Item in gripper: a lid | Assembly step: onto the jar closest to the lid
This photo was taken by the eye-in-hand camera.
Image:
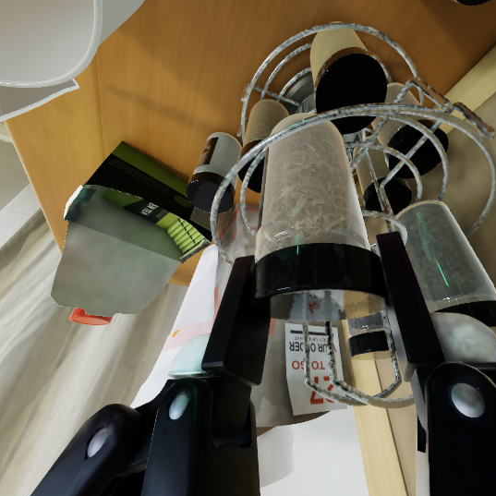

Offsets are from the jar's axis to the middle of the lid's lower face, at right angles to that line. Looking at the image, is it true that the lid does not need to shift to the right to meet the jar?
Yes
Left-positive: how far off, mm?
-2 mm
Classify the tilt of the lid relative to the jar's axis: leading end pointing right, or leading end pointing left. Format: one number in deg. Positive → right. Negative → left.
2
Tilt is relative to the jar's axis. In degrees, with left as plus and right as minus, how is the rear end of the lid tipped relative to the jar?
+2°
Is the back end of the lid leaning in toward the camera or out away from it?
away
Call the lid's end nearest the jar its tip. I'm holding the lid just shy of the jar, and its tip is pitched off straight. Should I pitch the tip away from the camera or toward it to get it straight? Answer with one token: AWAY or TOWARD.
AWAY
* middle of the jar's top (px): [313, 265]
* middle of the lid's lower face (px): [318, 273]
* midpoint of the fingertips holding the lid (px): [317, 258]
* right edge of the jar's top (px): [370, 260]
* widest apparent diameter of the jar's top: 116 px
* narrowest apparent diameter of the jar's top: 59 px
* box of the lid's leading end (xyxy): [253, 242, 384, 292]
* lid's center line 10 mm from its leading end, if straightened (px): [320, 300]
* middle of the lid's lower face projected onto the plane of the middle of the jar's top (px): [317, 264]
